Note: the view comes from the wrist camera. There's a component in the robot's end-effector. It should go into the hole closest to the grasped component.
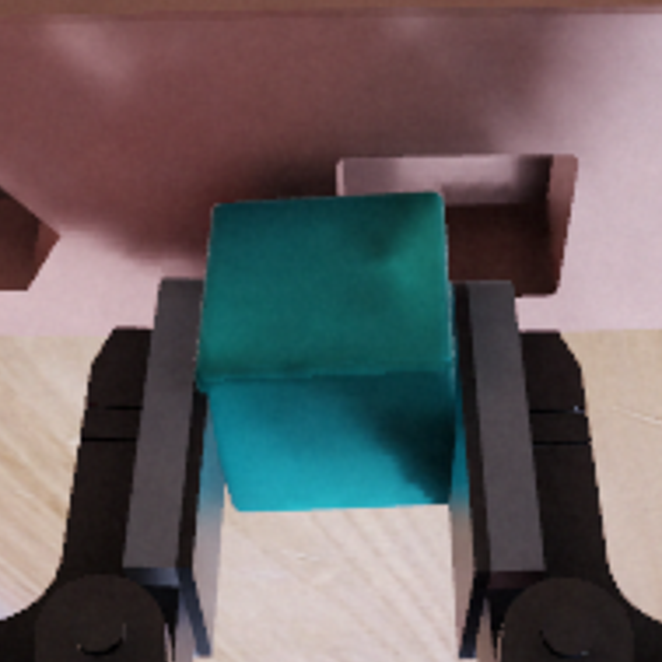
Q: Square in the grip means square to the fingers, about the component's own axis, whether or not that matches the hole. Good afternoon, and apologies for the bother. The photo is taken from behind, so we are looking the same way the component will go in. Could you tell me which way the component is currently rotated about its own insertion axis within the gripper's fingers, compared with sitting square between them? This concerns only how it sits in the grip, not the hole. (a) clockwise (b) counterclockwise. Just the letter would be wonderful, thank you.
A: b
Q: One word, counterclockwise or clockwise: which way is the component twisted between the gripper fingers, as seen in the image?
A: counterclockwise
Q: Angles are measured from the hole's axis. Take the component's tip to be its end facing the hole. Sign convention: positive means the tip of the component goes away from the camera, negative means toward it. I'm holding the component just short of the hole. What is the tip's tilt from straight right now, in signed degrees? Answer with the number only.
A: 6
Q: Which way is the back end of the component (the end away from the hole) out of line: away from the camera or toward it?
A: Toward it
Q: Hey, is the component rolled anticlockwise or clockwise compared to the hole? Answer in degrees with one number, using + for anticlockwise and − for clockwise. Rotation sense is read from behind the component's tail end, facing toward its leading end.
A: 3
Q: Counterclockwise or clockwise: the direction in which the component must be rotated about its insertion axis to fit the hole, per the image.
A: clockwise
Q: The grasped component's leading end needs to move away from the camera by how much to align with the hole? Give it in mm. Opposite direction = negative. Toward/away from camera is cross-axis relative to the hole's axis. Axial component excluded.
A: -1.8
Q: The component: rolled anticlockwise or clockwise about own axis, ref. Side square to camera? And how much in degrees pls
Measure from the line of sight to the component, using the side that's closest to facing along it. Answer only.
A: anticlockwise, 6 deg
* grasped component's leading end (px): (337, 270)
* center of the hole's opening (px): (454, 232)
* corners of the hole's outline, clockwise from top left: (336, 158), (580, 154), (557, 296), (343, 300)
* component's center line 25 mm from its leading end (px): (334, 443)
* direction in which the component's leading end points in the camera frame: [-0.01, -0.66, 0.75]
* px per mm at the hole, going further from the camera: 5.1
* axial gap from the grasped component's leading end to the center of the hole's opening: 4.0 mm
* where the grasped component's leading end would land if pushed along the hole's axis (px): (337, 243)
